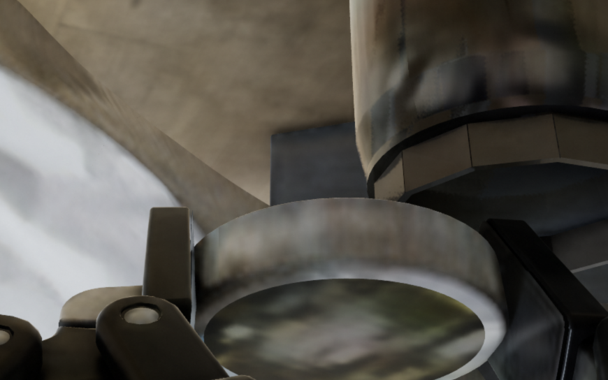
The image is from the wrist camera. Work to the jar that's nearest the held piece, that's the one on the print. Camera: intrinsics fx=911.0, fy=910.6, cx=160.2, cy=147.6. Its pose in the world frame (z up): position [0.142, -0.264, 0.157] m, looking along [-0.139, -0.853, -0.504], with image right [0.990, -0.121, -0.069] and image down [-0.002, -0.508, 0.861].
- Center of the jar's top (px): x=519, y=227
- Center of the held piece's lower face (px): x=336, y=279
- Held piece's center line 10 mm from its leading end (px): x=339, y=331
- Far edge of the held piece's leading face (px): x=352, y=343
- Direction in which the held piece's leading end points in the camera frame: [0.06, -0.81, 0.58]
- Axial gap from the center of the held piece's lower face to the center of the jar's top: 0.0093 m
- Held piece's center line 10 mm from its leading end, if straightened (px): x=337, y=334
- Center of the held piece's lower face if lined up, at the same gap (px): x=527, y=277
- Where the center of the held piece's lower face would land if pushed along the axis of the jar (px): x=334, y=230

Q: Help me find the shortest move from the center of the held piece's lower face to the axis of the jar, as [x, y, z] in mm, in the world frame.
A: [31.6, 2.1, 0.0]

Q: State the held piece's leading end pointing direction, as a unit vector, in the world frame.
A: [-0.02, -0.09, -1.00]

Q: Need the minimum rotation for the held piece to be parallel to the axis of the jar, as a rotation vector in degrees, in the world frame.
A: [5, -1, 0]

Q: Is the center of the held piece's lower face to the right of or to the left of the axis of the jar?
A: Left

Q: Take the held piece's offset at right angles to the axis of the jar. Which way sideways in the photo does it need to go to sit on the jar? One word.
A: right

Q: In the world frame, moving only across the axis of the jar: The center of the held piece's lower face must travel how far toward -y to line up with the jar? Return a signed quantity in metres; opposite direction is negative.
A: -0.0021

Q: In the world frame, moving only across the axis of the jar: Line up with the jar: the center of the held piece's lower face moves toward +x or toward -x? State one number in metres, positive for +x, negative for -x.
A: +0.0316

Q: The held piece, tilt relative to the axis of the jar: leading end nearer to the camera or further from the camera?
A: Further

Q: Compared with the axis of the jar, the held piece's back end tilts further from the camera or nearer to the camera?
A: Nearer

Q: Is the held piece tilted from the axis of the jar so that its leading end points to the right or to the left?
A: Left

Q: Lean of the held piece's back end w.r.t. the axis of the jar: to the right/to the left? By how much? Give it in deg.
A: Right, 2°
